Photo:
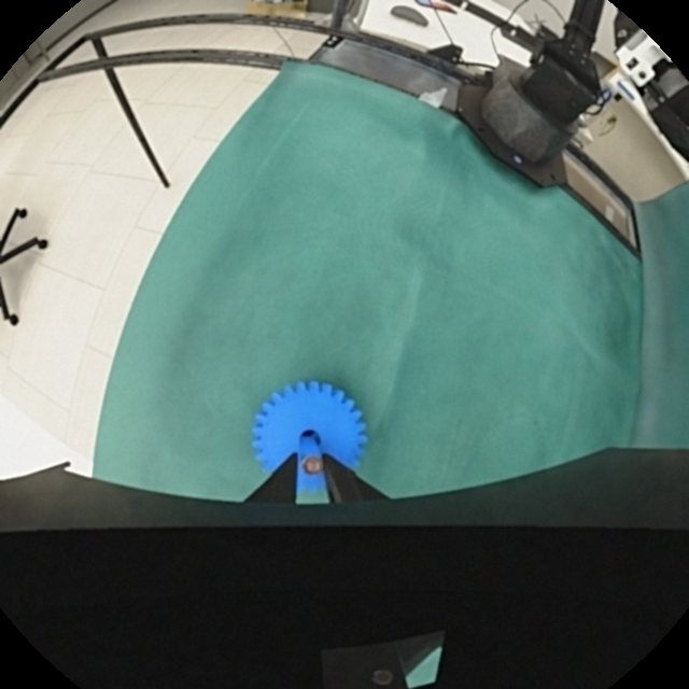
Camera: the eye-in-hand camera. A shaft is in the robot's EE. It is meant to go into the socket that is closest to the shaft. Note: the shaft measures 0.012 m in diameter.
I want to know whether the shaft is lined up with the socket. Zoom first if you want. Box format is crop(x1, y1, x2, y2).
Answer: crop(260, 390, 370, 500)
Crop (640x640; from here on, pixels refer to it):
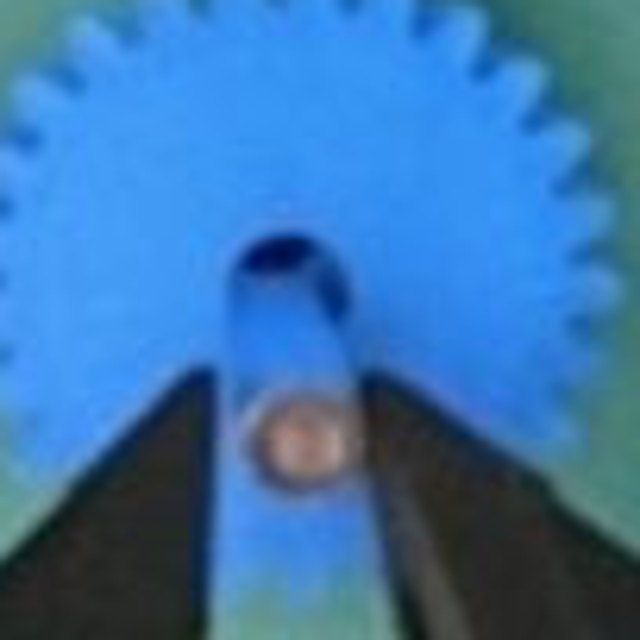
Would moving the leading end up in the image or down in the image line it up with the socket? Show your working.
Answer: Leading end at [274, 320], socket at [289, 290]
Gap along the axis ≈ 0.9 mm
Pushed straight in, it lands at [273, 318]
Its miss has a component of 28.0 px down in the image
Scale that way ≈ 8.11 px/mm
Offset = 28.0 / 8.11 = 3.5 mm
Final answer: Up
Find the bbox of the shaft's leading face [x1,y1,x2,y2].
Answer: [223, 272, 324, 368]
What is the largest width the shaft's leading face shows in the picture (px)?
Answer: 101
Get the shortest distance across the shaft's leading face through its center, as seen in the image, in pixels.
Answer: 96
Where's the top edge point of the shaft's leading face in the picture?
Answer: [273, 271]
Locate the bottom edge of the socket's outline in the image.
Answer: [290, 345]
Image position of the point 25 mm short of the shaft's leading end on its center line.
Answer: [287, 374]
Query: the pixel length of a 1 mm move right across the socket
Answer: 8.4
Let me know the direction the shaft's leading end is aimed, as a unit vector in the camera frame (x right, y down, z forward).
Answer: [-0.18, 0.10, 0.98]
